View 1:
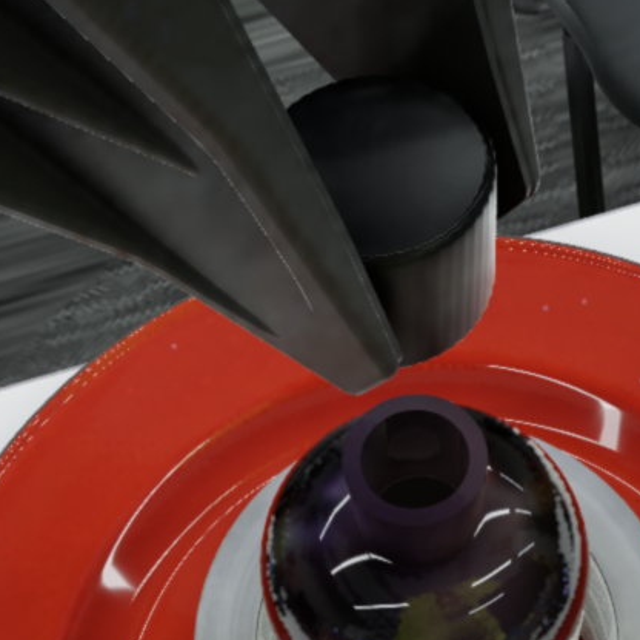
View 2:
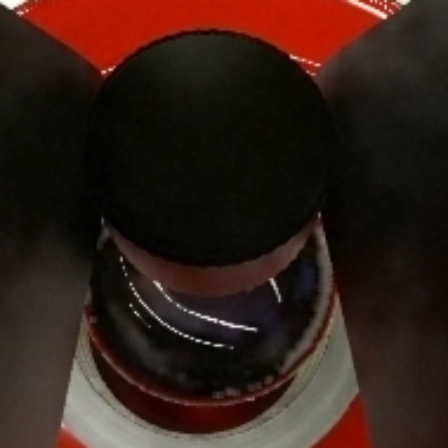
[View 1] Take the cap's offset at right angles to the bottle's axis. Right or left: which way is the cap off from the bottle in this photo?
It's off to the left.
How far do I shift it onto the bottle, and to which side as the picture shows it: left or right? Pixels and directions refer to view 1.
2 mm to the right
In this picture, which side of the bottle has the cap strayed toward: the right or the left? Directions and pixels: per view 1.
It has strayed toward the left.
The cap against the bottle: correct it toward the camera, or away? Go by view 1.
toward the camera
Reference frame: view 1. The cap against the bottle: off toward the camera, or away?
away
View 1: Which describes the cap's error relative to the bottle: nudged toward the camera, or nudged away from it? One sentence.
It's nudged away from the camera.
